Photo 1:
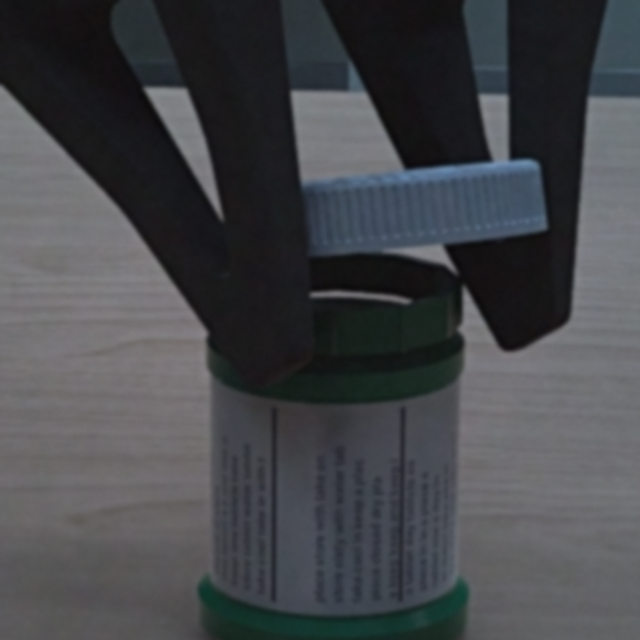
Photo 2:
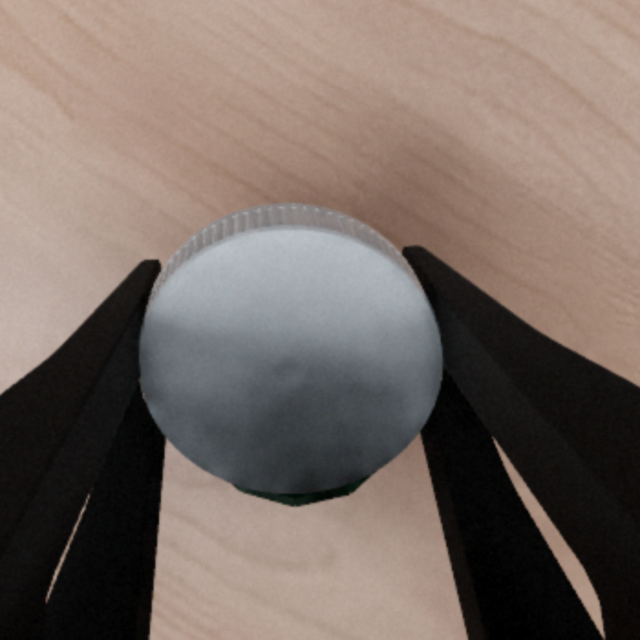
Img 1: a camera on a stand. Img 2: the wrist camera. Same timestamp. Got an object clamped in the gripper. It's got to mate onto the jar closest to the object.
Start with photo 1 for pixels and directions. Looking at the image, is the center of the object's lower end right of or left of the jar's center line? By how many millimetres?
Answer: 8.2 mm right
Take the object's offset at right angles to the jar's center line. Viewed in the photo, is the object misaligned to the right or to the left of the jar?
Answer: Right
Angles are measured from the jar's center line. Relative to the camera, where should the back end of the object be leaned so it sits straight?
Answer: Toward the camera
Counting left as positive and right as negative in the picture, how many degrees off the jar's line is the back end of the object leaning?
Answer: 5.8°
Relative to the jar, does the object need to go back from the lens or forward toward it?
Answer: Back from the lens, 9.8 mm.
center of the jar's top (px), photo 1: (336, 277)
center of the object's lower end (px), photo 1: (395, 243)
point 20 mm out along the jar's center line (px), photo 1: (336, 137)
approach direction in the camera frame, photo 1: [0.01, 0.96, 0.27]
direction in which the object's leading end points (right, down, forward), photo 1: [0.10, 0.99, 0.06]
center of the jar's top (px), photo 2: (295, 401)
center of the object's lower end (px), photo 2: (284, 336)
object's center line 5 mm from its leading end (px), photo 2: (286, 355)
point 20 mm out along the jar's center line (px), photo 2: (308, 461)
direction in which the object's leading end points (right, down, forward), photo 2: [0.06, -0.31, 0.95]
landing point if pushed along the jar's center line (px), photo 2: (281, 322)
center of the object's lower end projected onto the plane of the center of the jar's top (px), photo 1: (395, 296)
